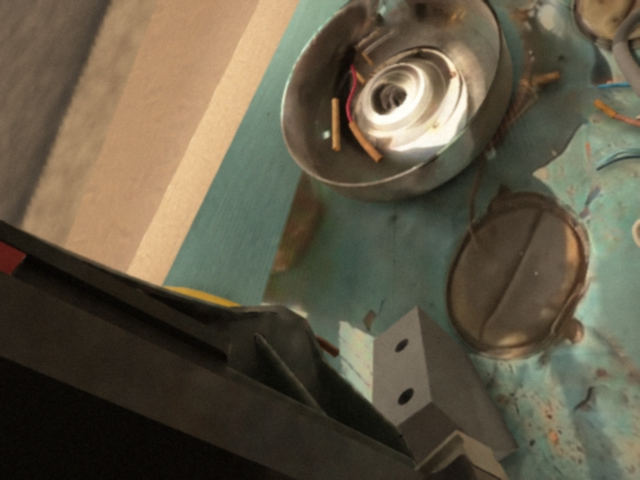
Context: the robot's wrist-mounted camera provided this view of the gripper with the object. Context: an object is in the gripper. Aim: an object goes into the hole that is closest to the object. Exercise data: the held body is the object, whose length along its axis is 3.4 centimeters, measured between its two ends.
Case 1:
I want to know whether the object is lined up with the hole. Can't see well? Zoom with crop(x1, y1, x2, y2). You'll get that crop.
crop(320, 290, 460, 430)
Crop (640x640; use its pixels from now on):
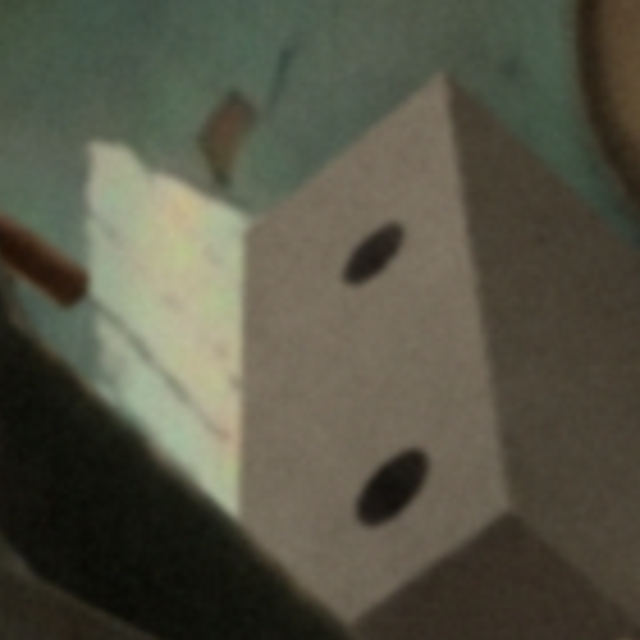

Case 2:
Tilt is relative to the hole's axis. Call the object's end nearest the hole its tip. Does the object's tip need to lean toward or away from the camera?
It needs to lean toward the camera.

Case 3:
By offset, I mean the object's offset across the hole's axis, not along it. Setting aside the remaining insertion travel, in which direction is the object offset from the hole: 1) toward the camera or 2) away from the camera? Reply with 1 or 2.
2

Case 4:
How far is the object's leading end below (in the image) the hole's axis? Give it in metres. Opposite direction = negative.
+0.0048

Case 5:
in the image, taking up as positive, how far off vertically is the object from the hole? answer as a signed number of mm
-4.8 mm

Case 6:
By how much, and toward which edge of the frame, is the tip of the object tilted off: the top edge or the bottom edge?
10° toward the top edge

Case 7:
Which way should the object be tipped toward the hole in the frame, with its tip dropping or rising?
dropping

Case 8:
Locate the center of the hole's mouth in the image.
[392, 487]

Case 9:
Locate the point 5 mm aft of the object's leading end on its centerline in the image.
[28, 262]

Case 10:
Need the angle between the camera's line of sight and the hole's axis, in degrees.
61°

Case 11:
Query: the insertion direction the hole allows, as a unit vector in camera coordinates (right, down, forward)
[0.72, 0.67, 0.17]

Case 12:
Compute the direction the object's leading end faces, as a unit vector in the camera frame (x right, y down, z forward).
[0.75, 0.51, 0.42]

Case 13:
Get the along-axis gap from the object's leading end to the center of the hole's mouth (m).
0.0283 m

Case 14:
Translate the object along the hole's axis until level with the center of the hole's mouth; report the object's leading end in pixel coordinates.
[327, 511]

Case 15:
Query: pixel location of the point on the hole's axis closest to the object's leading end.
[135, 258]
